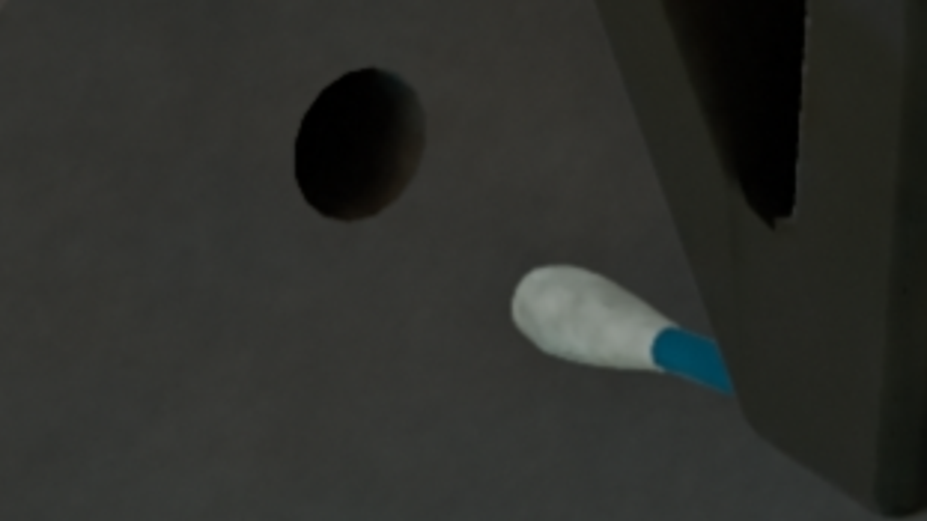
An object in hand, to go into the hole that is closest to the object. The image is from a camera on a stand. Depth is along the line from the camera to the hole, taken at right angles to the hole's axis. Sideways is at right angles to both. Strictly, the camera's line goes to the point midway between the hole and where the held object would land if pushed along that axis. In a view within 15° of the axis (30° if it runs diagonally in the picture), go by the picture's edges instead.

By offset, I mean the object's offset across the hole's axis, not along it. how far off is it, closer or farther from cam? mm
closer, 6.5 mm
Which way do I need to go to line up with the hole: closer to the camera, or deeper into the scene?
Deeper into the scene.
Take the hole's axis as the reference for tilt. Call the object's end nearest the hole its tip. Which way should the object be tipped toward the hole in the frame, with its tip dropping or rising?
rising
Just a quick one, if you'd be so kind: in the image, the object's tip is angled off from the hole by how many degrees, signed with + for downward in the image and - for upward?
+3°
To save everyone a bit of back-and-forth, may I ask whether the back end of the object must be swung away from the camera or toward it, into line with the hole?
Away
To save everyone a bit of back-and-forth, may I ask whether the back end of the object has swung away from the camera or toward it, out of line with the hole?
Toward
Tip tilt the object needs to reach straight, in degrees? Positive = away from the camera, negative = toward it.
-10°
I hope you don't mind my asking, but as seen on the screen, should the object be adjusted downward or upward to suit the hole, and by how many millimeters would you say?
Upward, 3.6 mm
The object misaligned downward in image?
Yes
